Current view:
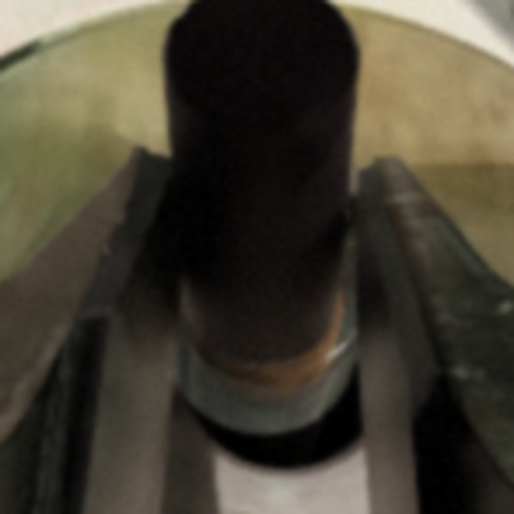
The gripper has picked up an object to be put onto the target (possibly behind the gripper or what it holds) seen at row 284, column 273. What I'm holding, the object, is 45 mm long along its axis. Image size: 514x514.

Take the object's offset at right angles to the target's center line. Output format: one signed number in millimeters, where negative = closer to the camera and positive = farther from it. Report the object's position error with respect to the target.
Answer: -4.6
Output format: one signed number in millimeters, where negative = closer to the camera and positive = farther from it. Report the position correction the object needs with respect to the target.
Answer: 4.6
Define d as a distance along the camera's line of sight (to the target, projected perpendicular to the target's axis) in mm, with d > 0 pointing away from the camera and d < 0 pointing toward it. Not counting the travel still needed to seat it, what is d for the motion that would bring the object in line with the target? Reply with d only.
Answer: 4.6
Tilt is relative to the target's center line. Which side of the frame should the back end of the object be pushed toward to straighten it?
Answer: Right
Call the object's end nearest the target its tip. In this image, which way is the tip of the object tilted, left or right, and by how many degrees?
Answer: Right, 5 degrees
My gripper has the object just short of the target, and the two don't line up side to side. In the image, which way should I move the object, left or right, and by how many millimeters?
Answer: Right, 1.1 mm
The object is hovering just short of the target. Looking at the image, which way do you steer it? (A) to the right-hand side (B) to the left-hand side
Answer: A
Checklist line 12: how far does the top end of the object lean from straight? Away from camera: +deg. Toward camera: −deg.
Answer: 2°
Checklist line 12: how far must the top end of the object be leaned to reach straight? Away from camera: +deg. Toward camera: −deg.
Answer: -2°
